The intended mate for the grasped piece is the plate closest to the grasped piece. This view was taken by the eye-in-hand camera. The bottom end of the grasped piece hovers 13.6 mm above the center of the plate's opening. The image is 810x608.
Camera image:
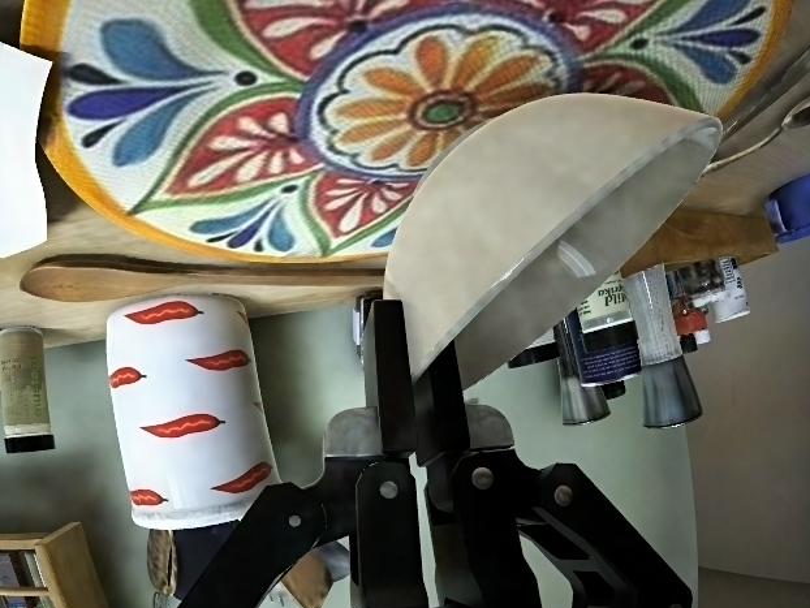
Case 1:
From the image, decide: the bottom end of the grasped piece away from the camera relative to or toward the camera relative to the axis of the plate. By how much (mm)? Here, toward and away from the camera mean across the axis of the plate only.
away, 12.4 mm
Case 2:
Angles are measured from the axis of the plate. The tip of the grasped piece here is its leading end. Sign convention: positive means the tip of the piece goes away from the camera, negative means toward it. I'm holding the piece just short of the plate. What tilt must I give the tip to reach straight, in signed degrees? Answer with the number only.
-4.9
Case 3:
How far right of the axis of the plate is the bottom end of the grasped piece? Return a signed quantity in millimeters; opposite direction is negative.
6.3
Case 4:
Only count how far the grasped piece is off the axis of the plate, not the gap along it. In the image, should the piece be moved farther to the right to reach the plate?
No
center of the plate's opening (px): (444, 137)
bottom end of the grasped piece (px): (474, 179)
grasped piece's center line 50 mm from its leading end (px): (566, 279)
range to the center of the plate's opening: 15.4 cm
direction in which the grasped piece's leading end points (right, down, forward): [-0.57, -0.77, 0.30]
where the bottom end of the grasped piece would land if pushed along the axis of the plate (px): (465, 148)
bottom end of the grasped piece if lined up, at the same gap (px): (453, 169)
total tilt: 25.3°
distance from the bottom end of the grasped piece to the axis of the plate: 13.9 mm
